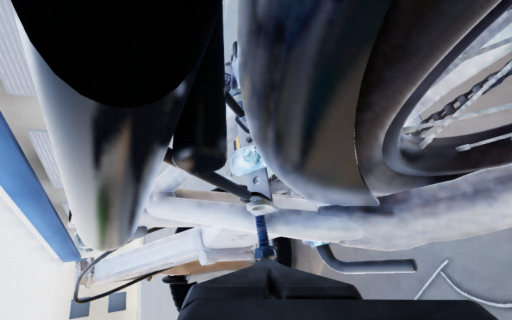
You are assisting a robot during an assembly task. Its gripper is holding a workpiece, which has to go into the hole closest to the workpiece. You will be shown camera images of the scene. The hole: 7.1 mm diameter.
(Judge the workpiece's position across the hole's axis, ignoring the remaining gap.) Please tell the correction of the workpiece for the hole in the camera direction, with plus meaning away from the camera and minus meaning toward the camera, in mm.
-7.4 mm
